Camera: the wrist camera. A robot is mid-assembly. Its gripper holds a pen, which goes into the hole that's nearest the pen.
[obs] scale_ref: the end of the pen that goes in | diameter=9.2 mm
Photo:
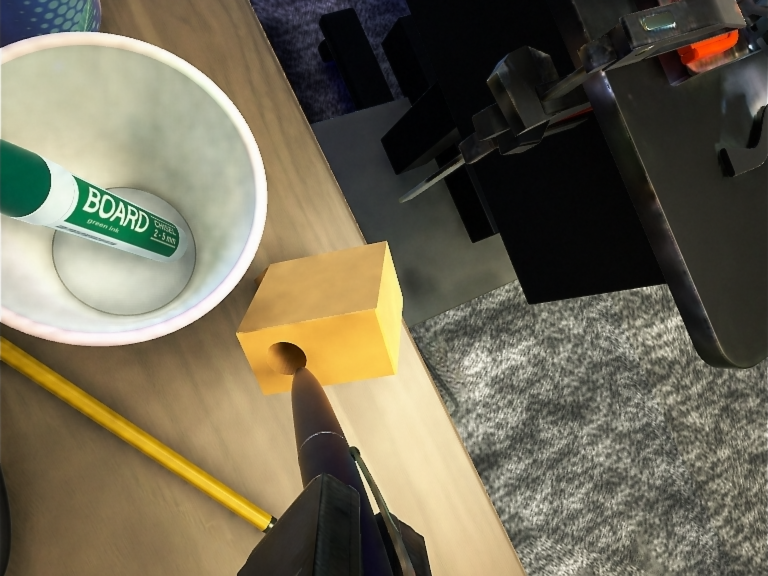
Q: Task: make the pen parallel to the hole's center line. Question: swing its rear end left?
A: Yes
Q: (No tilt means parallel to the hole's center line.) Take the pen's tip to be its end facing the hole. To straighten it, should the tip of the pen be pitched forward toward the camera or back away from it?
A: The tip should be pitched forward toward the camera.
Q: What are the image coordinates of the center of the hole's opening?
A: (286, 358)
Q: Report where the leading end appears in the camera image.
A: (302, 374)
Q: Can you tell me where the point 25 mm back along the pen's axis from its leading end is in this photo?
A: (308, 396)
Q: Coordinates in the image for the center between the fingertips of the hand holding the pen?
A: (334, 543)
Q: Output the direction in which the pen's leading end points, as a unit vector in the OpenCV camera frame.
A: [-0.20, -0.09, 0.98]
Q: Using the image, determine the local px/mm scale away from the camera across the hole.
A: 2.4
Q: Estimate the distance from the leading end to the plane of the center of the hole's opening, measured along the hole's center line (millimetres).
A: 7 mm
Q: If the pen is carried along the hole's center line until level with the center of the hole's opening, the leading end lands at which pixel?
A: (306, 360)
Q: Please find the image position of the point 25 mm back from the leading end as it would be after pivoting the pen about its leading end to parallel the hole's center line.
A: (285, 430)
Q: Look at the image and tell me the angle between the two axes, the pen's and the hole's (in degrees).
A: 30 degrees
